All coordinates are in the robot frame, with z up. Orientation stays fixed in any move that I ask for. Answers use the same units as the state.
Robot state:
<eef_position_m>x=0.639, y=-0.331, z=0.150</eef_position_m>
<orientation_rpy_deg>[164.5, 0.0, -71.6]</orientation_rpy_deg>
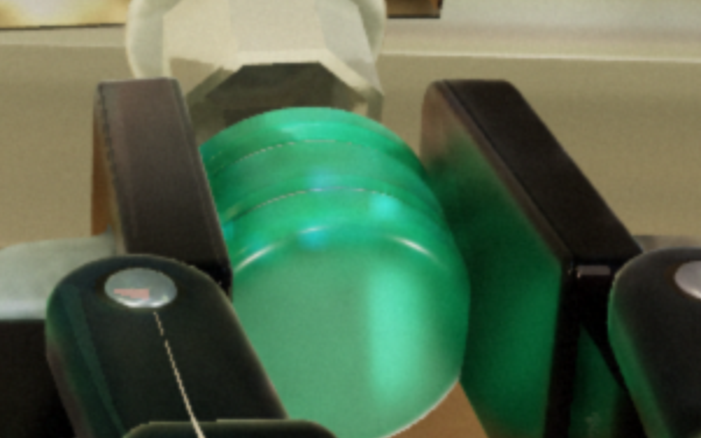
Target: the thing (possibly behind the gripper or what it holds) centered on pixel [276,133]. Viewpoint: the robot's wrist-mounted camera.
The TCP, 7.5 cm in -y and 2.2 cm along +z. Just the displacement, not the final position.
x=0.000, y=-0.075, z=0.022
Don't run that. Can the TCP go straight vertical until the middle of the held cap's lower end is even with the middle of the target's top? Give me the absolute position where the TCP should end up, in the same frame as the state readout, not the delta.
x=0.639, y=-0.331, z=0.142
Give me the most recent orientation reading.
[164.5, 0.0, -71.6]
